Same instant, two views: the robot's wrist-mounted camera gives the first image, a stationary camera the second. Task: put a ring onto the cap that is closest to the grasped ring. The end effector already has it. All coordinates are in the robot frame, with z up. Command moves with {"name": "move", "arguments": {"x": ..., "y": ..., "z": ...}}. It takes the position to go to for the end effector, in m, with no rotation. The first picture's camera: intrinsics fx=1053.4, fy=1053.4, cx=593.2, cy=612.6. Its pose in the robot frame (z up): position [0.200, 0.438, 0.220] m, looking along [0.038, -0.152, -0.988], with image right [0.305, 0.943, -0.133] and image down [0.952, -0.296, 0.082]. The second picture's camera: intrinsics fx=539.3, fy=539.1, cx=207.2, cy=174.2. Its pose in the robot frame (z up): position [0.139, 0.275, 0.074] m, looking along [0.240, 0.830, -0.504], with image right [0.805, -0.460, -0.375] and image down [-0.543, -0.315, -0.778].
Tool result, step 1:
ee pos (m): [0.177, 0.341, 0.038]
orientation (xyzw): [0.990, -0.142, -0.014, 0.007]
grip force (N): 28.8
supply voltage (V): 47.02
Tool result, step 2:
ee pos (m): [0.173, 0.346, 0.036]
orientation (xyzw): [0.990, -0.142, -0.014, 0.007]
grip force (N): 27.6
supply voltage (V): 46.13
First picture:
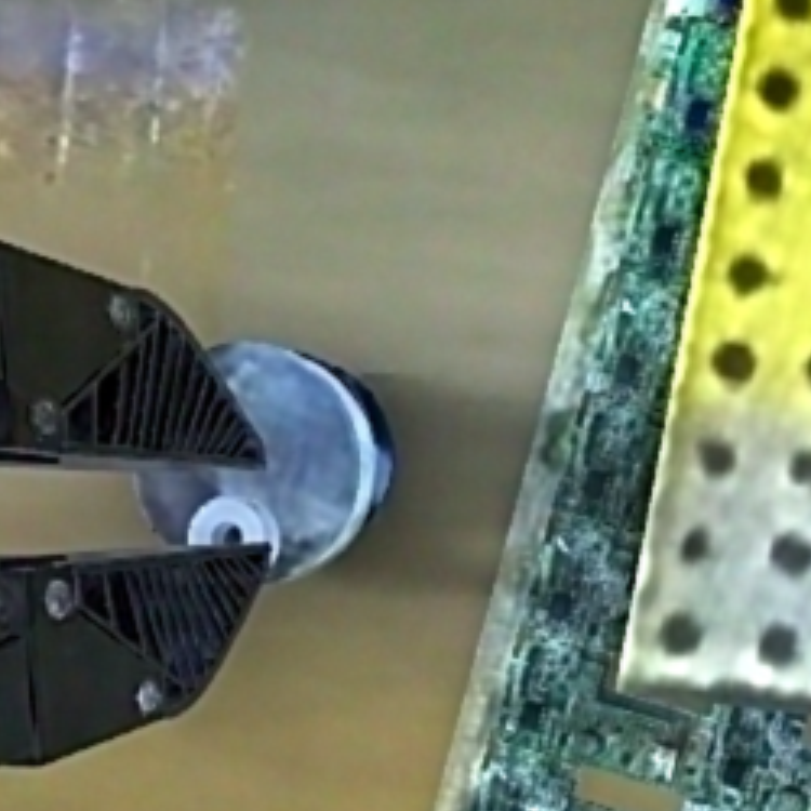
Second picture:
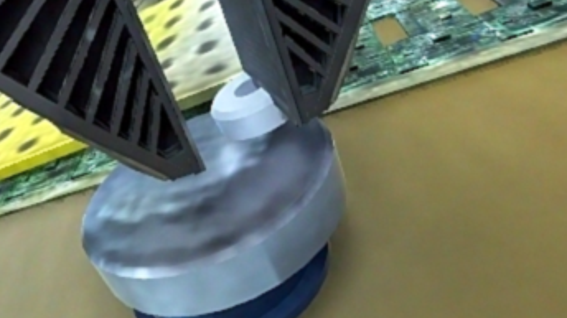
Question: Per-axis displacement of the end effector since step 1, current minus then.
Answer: [-0.004, 0.005, -0.002]
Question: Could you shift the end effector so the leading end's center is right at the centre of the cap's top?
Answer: {"name": "move", "arguments": {"x": 0.159, "y": 0.349, "z": 0.031}}
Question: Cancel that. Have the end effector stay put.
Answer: {"name": "move", "arguments": {"x": 0.173, "y": 0.346, "z": 0.036}}
